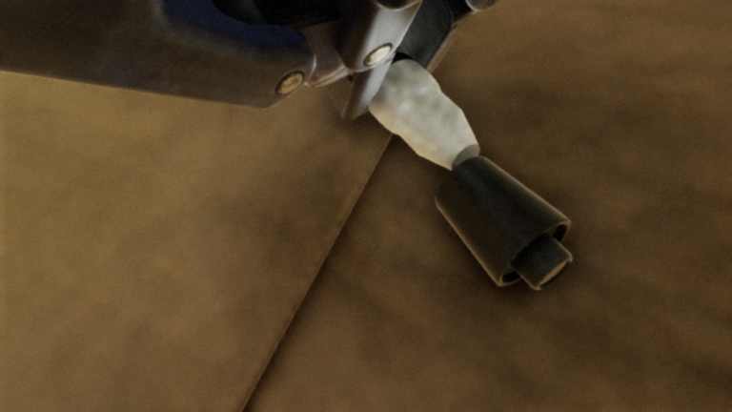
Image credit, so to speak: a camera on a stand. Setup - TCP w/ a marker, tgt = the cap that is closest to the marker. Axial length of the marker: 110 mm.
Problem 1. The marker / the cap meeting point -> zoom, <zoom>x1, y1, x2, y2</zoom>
<zoom>320, 40, 550, 270</zoom>
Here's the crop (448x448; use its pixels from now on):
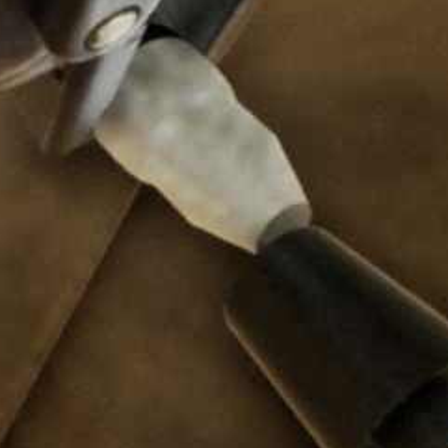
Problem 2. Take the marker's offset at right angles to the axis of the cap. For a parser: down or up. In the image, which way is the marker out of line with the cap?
up
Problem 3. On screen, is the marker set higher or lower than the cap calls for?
higher
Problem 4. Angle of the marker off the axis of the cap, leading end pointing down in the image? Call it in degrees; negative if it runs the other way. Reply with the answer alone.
1
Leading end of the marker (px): (284, 230)
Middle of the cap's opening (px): (276, 279)
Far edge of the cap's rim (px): (296, 296)
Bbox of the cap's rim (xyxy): [225, 228, 326, 326]
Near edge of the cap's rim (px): (253, 259)
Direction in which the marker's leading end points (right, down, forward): [0.52, 0.67, -0.53]
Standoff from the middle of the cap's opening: 0.32 cm
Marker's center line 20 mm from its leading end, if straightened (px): (182, 136)
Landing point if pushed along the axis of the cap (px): (302, 247)
